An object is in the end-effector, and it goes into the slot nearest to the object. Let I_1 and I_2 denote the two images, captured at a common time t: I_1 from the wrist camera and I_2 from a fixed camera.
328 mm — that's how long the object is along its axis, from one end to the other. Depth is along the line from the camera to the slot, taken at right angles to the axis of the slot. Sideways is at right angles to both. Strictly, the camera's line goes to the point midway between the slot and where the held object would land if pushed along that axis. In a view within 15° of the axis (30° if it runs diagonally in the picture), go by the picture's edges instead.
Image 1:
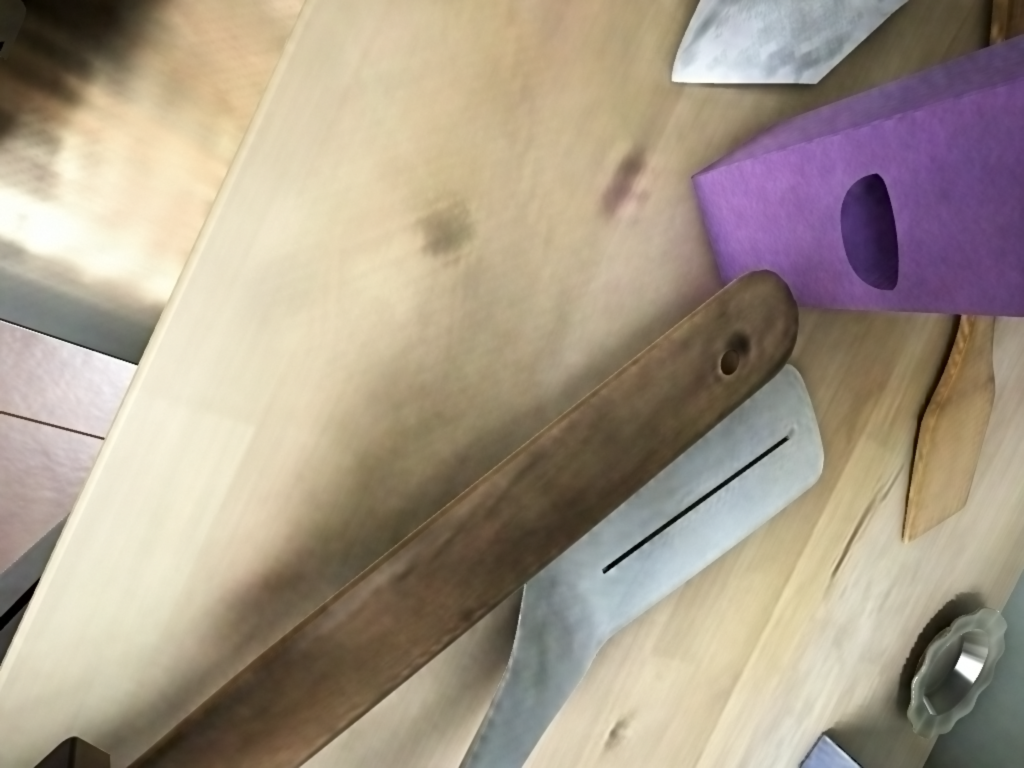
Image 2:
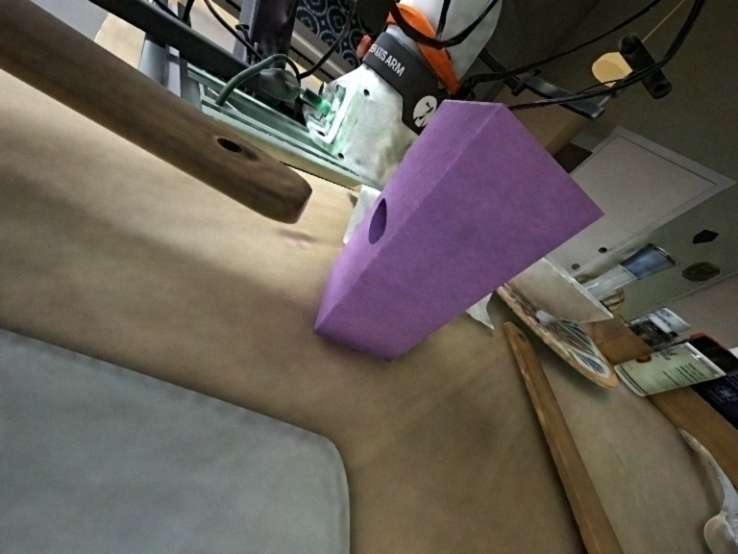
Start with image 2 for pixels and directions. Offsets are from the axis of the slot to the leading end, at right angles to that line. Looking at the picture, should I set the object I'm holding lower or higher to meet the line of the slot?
higher
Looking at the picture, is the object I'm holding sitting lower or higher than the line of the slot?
lower
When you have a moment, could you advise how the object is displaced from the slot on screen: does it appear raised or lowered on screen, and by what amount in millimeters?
Lowered, 9 mm
